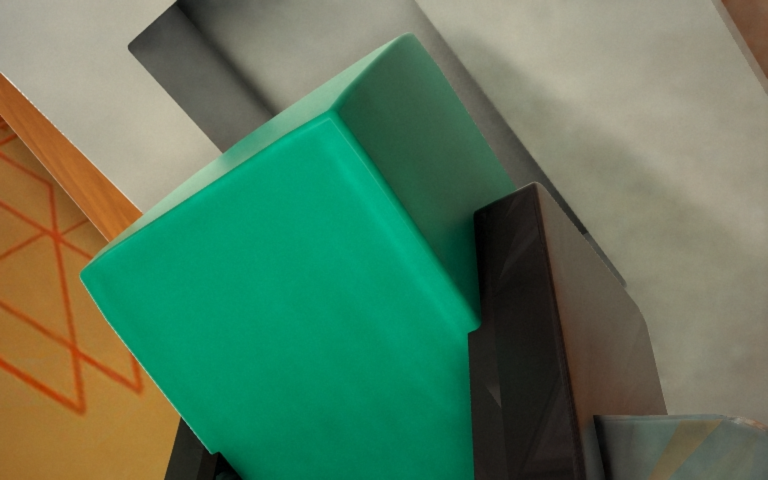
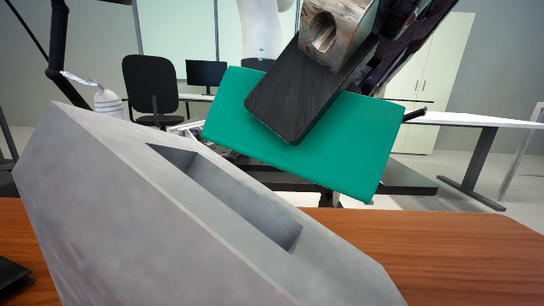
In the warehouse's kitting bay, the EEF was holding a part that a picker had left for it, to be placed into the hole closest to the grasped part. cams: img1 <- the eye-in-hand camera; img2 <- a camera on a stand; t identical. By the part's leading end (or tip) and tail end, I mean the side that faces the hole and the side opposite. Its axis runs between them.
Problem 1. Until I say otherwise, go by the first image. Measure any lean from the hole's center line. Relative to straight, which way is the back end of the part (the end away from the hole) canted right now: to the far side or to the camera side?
Camera side
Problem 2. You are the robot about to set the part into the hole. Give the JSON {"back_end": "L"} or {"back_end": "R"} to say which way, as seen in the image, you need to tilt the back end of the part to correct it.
{"back_end": "R"}
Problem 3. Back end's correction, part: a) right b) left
a
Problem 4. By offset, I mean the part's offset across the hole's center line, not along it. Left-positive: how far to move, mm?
10.9 mm
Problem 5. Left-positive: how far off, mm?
-10.9 mm
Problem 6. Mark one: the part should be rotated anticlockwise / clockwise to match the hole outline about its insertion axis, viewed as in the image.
anticlockwise
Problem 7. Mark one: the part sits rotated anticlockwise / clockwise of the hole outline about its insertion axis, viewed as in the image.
clockwise
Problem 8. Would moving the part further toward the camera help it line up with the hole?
Yes
